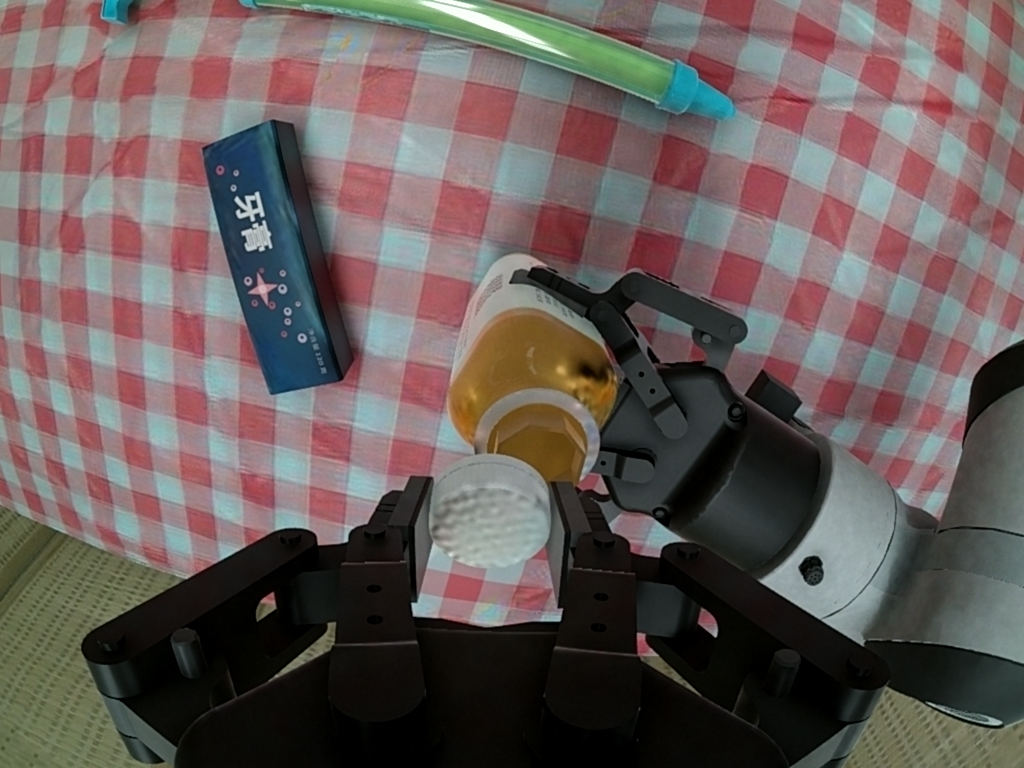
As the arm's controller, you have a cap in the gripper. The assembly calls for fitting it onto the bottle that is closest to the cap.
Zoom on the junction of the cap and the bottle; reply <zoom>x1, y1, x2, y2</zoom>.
<zoom>330, 290, 670, 630</zoom>
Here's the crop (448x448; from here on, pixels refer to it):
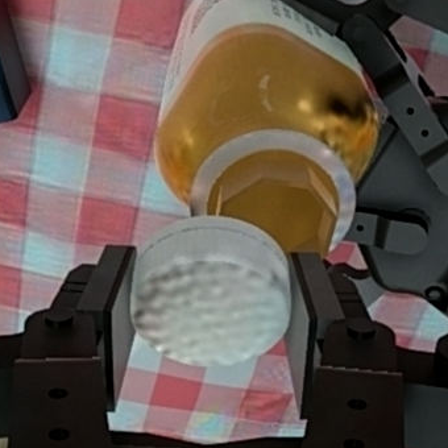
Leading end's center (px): [211, 276]
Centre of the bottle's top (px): [275, 231]
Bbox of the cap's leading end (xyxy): [134, 215, 288, 328]
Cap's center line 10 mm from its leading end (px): [210, 306]
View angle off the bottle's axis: 34°
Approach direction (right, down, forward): [-0.01, -0.42, 0.91]
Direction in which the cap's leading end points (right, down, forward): [-0.01, -0.50, 0.87]
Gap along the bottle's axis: 1.1 cm
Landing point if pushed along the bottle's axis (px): [212, 249]

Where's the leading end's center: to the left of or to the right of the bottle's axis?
Left

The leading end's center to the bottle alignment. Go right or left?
Right

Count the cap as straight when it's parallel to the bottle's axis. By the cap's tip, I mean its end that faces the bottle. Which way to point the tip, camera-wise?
Away from the camera.

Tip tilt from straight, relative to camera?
5° toward the camera.

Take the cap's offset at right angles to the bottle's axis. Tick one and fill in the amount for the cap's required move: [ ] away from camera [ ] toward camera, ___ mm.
Toward camera, 5 mm
